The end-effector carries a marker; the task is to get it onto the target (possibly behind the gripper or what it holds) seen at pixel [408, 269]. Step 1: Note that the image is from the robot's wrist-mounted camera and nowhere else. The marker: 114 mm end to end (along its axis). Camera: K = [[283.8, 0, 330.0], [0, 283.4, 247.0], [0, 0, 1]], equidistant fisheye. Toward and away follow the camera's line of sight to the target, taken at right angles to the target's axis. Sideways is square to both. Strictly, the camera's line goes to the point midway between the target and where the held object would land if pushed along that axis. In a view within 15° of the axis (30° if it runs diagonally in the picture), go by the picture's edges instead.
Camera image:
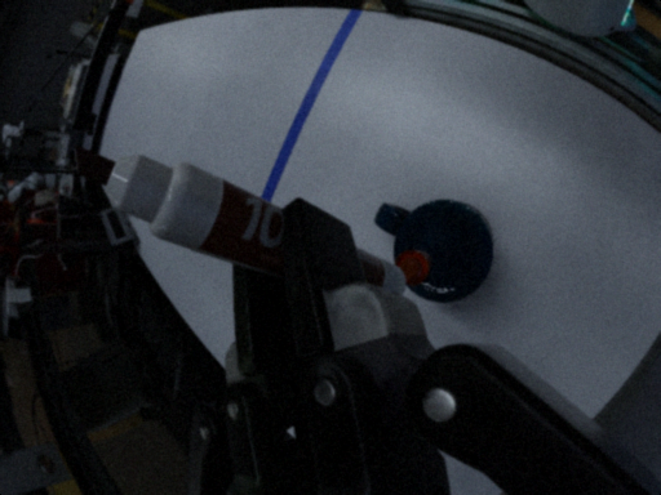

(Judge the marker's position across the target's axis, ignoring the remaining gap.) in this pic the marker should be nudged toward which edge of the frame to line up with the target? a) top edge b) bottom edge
a

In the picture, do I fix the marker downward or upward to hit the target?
Fix it upward in the picture.

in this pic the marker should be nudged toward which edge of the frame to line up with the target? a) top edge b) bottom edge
a

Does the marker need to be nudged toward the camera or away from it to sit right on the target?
Toward it

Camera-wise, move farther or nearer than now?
Nearer

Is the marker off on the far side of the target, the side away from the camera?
Yes

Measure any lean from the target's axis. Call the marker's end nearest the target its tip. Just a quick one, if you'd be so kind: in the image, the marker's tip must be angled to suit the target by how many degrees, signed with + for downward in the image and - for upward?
-24.1°

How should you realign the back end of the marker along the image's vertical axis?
Tilt it down

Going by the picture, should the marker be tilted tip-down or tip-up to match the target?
tip-up
